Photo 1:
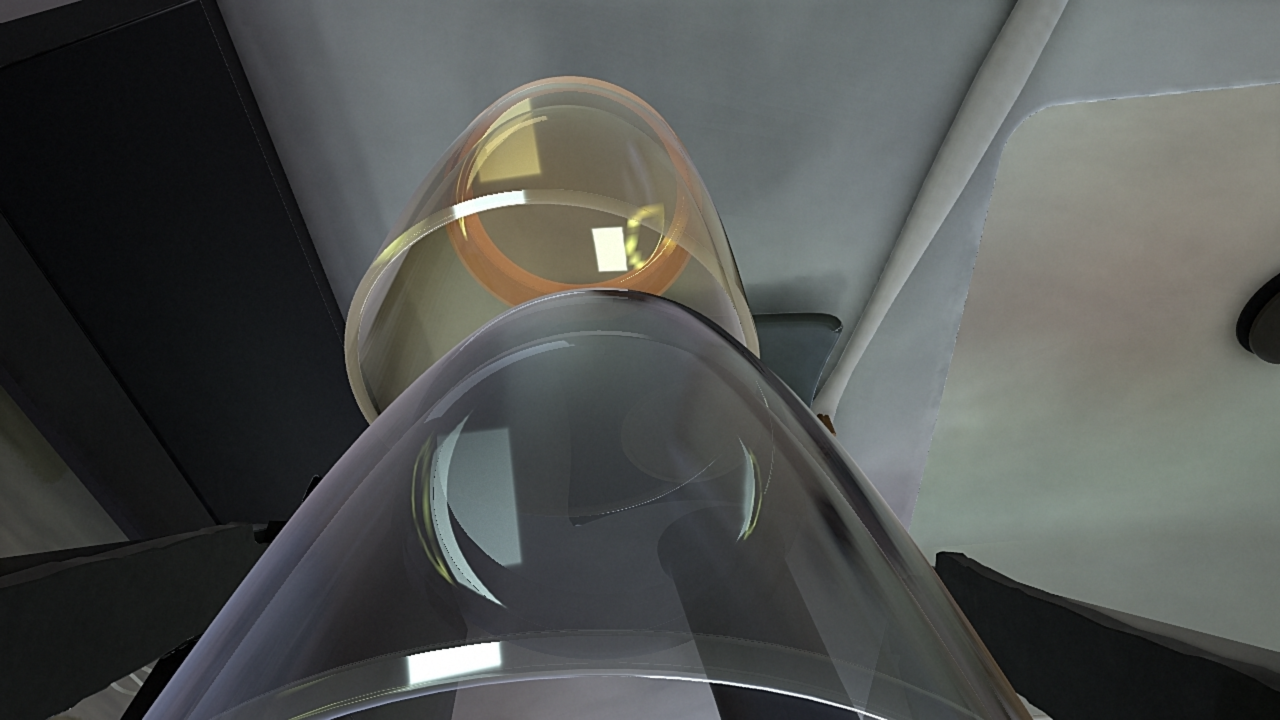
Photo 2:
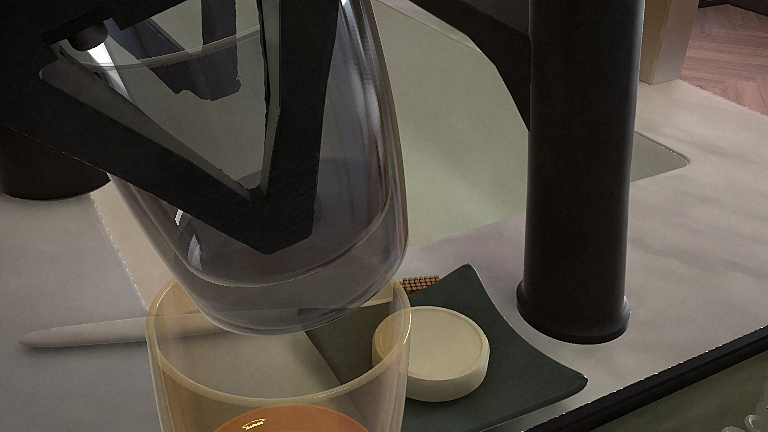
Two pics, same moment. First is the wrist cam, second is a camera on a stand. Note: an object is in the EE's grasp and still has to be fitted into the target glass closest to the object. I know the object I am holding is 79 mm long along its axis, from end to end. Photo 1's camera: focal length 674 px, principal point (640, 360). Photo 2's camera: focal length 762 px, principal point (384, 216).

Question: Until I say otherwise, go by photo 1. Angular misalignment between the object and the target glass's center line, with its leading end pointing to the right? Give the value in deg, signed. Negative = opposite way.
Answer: +1
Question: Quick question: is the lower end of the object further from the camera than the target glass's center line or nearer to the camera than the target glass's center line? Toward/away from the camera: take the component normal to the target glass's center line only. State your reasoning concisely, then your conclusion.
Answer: Photo 1: leading end at (602, 459), target glass at (556, 384)
Photo 2: leading end at (301, 257), target glass at (280, 309)
Let g be the gap along the axis, d the offset away from photo 1's camera, and s the offset to the right in photo 1
s ≈ 8.8 mm
In photo 1 it looks 12.1 mm out along the axis: 0.64 g + 0.77 d - 0.04 s = 12.1
In photo 2 it looks 6.2 mm across the axis (right is positive): 0.98 d - 0.21 s = 6.2
Solving: g = 9.6 mm, d = 8.2 mm
=> Further
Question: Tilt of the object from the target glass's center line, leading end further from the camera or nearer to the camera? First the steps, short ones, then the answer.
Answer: Leading end at (602, 459)
30 mm back along its center line: (601, 574)
If it were straight, that would be at (600, 618)
The difference has a component of 36.0 px nearer to the camera
At about 4.4 px/mm, that's 36.0 / 4.4 = 8.2 mm
Its tail end leans asin(8.2 / 30) = 16° that way, so its leading end points further from the camera
=> Further
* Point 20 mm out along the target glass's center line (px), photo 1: (547, 468)
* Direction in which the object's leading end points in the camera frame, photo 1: [-0.04, -0.36, 0.93]
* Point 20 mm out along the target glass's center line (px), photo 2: (278, 247)
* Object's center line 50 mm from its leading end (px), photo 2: (243, 102)
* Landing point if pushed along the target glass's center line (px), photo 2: (301, 285)
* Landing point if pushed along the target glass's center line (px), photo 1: (603, 421)
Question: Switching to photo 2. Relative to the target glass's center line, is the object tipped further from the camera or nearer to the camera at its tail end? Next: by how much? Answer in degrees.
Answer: Nearer, 5 degrees
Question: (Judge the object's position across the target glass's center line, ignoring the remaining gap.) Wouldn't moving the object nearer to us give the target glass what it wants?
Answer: Yes
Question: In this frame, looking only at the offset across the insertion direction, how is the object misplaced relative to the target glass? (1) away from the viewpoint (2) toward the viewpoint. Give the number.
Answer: 1
